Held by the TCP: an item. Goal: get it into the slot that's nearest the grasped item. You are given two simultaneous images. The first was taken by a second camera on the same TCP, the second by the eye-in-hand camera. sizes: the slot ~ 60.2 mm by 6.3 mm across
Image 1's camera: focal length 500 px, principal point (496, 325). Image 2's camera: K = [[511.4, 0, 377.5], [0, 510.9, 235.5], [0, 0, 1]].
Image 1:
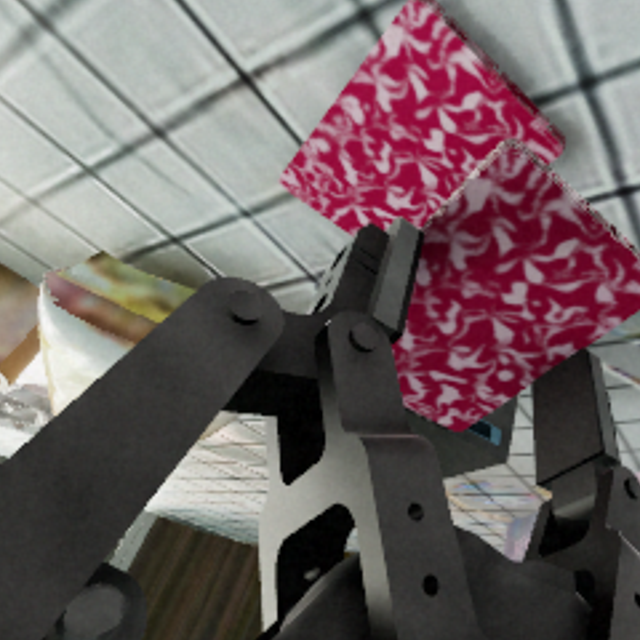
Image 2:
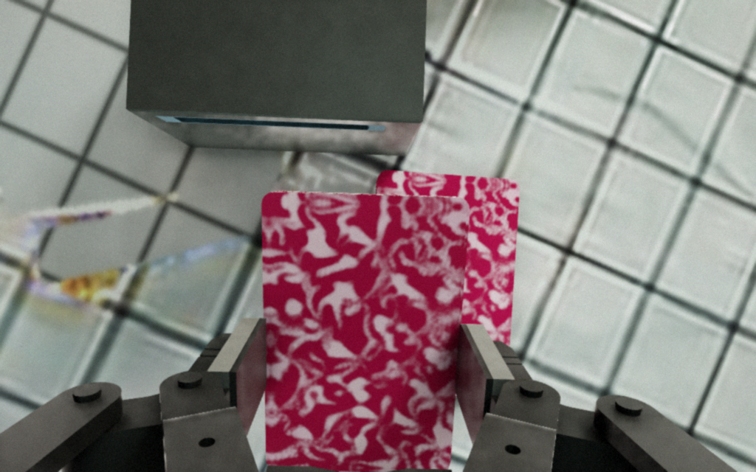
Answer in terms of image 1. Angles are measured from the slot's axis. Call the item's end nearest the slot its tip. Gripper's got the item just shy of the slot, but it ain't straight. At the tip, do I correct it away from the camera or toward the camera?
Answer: Away

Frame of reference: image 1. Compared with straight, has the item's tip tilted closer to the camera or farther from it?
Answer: Closer to the camera.

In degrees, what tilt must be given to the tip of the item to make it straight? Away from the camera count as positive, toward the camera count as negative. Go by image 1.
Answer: +10°

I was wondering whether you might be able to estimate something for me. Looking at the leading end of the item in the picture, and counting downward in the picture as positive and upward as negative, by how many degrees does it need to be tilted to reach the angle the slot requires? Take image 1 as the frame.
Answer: -9°

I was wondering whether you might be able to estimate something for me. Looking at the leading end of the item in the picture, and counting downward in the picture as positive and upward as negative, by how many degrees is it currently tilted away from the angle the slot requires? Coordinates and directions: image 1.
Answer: +9°

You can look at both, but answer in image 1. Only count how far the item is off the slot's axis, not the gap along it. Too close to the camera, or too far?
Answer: Too close.

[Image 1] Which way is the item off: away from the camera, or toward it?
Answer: toward
